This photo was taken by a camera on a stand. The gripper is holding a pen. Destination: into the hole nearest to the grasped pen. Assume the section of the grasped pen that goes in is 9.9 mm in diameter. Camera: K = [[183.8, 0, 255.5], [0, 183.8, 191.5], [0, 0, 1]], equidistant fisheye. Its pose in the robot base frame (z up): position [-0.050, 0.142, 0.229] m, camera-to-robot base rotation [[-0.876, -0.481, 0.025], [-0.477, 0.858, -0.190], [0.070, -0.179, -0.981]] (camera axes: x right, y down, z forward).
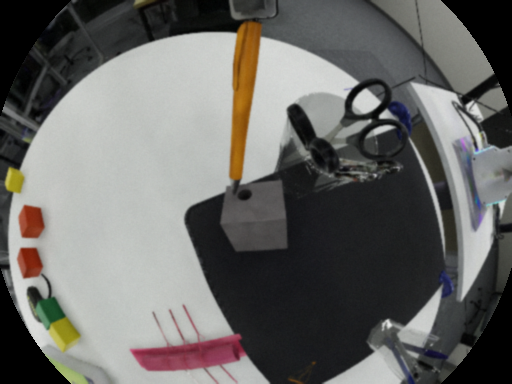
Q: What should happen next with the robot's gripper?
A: Tilt the pen's rear end 17 deg left, pivoting on its leading end. Shift the pen 7.7 mm right and 4.2 mm towards the camera. Then slide it straight in.
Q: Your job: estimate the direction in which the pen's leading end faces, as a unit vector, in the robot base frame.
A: [-0.23, 0.57, -0.79]
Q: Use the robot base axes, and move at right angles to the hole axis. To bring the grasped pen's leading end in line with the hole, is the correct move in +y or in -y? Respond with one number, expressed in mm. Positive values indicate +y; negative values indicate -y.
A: -3.3
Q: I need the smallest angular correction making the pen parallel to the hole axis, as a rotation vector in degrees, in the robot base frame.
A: [-10, 10, 10]
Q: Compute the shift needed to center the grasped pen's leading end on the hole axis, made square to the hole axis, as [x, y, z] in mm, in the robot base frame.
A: [-7.7, -3.3, 2.7]
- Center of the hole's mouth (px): (244, 194)
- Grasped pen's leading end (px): (234, 193)
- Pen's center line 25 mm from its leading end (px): (236, 168)
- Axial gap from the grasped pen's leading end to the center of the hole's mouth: 0.4 mm
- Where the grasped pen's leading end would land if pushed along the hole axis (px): (234, 194)
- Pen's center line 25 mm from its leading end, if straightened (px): (226, 170)
